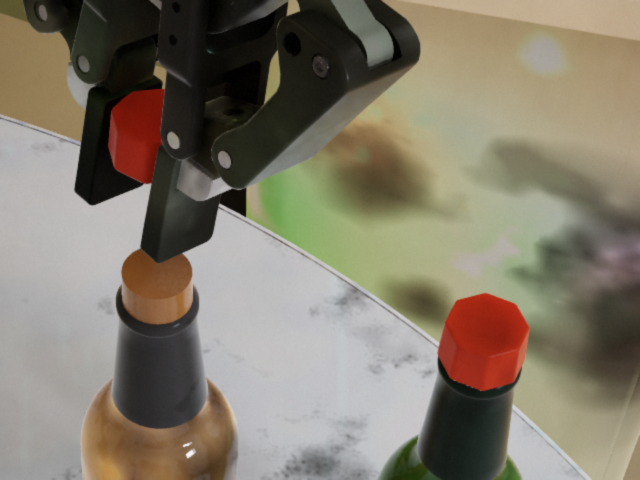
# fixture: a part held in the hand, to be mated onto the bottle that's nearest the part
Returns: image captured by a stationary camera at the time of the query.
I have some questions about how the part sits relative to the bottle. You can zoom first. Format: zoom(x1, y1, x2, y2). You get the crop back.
zoom(0, 20, 320, 340)
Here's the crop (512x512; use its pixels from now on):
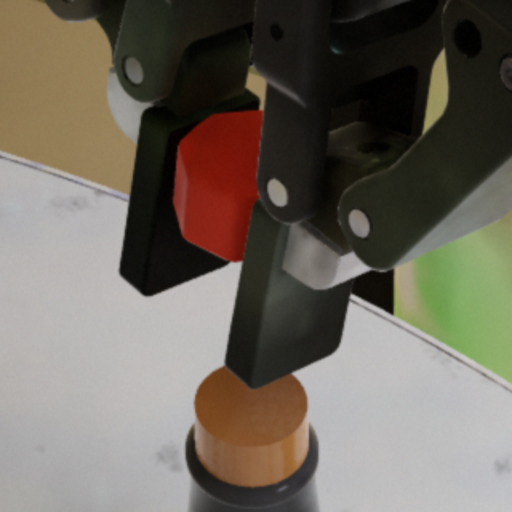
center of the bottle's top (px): (251, 403)
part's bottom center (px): (245, 214)
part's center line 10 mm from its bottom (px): (248, 170)
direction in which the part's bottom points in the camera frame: [-0.11, 0.71, 0.70]
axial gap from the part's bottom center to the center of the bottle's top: 35.8 mm
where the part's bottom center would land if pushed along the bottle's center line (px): (246, 354)

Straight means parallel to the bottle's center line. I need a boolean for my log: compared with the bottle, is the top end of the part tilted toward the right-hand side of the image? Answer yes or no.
yes

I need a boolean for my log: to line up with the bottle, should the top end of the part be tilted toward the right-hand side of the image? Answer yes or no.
no

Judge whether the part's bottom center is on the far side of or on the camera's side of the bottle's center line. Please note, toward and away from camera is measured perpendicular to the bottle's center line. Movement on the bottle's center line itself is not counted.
far side

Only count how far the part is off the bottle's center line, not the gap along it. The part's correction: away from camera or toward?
Toward the camera.

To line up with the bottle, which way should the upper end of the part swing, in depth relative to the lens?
Toward the lens

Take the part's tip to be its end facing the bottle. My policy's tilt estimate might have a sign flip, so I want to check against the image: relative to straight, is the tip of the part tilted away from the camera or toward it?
The tip is tilted toward the camera.
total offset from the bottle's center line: 11.5 mm
